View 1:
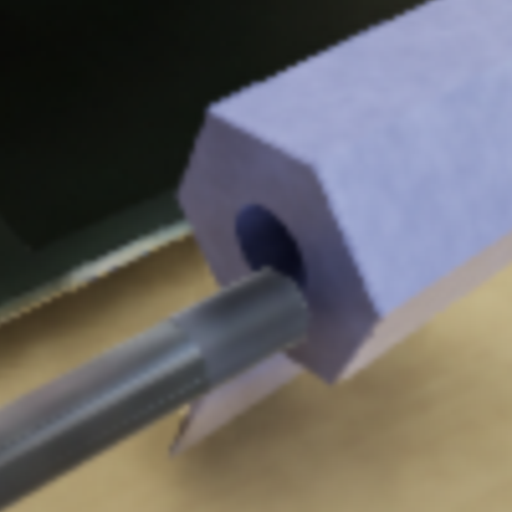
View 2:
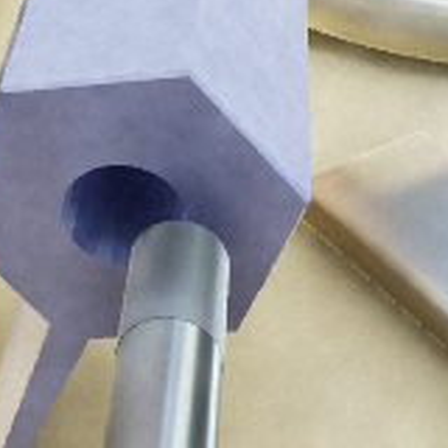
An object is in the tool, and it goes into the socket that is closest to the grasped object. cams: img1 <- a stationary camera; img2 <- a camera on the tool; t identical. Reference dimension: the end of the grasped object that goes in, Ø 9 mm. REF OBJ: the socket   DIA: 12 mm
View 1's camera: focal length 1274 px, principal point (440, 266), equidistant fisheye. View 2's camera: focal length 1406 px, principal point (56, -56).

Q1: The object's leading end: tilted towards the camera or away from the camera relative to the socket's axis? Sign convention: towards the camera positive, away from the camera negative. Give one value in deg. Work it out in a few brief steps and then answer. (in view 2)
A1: If it were straight, the object would be seen about 40° from end-on
It's seen about 35° from end-on
Its rear end leans 40 - 35 = 5° towards the camera, so its leading end points away from the camera
=> -5
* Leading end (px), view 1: (286, 302)
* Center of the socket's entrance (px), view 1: (269, 252)
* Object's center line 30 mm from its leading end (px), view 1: (67, 422)
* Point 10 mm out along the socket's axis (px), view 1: (201, 292)
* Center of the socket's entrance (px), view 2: (123, 216)
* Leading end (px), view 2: (180, 255)
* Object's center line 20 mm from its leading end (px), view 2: (165, 399)
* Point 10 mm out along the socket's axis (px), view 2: (111, 287)
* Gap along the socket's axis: 2.4 mm
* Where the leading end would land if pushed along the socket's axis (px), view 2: (181, 238)
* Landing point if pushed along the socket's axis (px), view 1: (302, 292)
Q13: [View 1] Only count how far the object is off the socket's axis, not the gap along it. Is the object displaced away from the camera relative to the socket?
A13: No
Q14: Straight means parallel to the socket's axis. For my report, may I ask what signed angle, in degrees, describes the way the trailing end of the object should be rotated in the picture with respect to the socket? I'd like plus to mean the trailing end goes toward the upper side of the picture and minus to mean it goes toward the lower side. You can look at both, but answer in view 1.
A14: -3°
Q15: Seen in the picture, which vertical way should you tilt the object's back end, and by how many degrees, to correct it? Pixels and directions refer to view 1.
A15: Down, 3°
